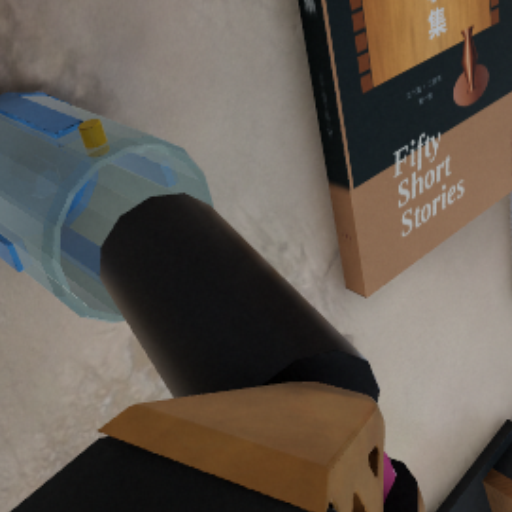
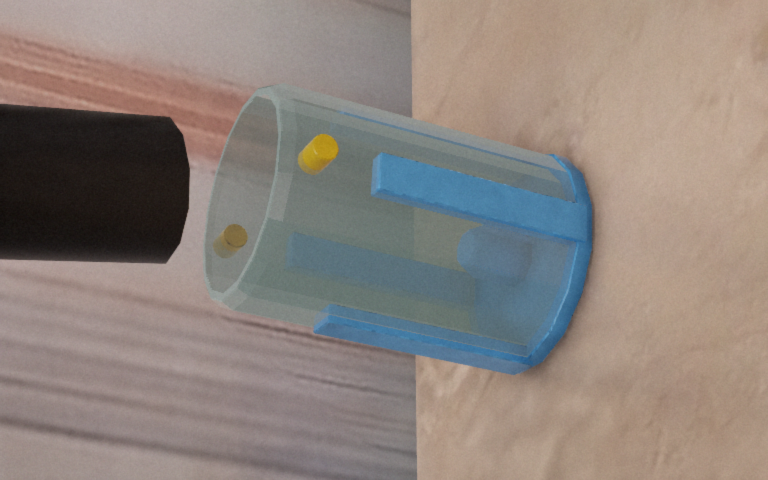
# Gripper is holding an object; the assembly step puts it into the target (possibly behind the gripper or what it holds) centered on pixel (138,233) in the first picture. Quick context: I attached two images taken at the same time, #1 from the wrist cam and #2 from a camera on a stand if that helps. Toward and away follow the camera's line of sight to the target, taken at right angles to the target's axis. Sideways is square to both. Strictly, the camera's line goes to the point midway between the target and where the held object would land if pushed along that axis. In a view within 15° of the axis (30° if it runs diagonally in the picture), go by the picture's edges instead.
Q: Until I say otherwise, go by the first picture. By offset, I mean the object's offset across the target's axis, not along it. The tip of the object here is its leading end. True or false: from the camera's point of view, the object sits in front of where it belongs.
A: True
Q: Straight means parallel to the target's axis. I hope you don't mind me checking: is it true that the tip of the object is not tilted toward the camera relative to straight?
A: Yes
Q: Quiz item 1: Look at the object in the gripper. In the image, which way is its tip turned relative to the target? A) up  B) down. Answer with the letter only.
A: A
